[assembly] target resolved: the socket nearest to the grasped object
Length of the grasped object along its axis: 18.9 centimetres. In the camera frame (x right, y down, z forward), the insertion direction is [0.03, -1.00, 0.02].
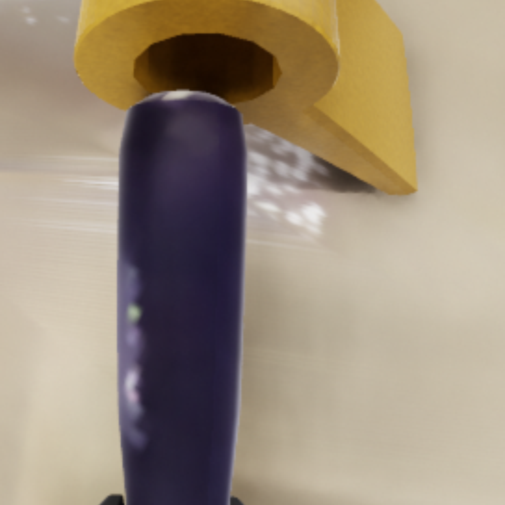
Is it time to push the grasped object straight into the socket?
No. Tilt the grasped object's tail end 13 deg toward the viewer, pivoting on its leading end. Move the grasped object 3.5 mm to the right and 5.9 mm toward the viewer. Then push it straight in.
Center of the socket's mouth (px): (206, 73)
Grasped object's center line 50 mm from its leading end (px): (176, 381)
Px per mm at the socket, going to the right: 6.1
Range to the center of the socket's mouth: 9.4 cm
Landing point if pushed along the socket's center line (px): (185, 89)
